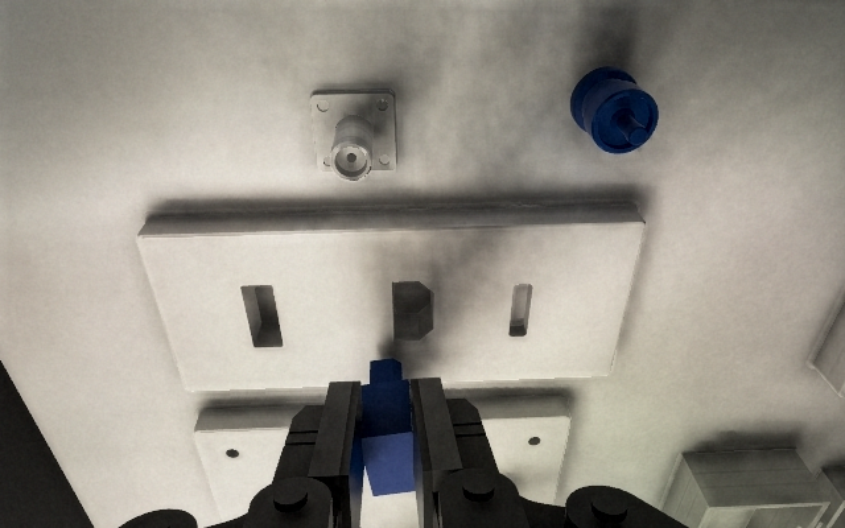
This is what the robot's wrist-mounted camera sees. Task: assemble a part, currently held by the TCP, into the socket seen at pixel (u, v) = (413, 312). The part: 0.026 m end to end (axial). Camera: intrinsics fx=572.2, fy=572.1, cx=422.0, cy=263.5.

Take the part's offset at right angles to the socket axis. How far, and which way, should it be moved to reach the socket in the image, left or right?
6 mm right
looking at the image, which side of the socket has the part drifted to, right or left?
left
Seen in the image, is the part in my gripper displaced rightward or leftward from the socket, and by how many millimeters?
Leftward, 6 mm
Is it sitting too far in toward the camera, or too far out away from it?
Too far out away from it
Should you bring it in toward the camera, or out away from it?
In toward the camera
